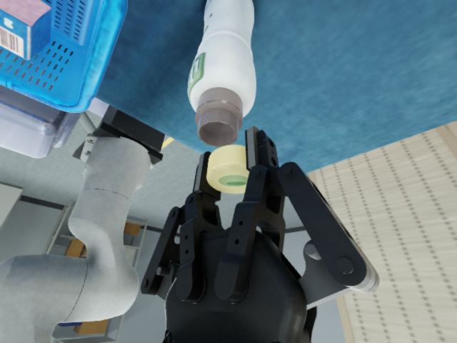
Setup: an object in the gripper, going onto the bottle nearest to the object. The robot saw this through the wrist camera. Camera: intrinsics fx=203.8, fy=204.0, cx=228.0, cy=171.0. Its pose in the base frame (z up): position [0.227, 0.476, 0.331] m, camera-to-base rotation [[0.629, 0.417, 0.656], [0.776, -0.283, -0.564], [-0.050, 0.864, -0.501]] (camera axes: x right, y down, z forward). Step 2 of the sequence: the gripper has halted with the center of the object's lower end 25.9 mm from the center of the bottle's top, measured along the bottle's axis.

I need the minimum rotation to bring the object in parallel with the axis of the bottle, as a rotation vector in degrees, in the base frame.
[4, 4, 0]
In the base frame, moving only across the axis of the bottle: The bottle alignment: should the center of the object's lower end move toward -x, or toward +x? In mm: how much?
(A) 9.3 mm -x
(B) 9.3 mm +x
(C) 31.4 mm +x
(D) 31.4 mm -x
A
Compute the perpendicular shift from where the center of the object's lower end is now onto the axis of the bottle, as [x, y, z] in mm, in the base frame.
[-9.3, -12.1, 0.0]
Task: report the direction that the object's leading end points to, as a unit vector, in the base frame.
[0.07, -0.06, -1.00]
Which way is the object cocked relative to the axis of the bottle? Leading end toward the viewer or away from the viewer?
away
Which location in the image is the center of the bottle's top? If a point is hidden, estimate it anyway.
(217, 135)
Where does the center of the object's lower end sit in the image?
(234, 161)
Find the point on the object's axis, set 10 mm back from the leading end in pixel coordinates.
(234, 172)
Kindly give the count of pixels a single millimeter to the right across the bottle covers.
1.2
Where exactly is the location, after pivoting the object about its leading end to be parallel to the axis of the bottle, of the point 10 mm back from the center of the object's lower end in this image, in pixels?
(234, 172)
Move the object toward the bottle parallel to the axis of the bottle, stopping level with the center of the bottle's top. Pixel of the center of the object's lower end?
(235, 135)
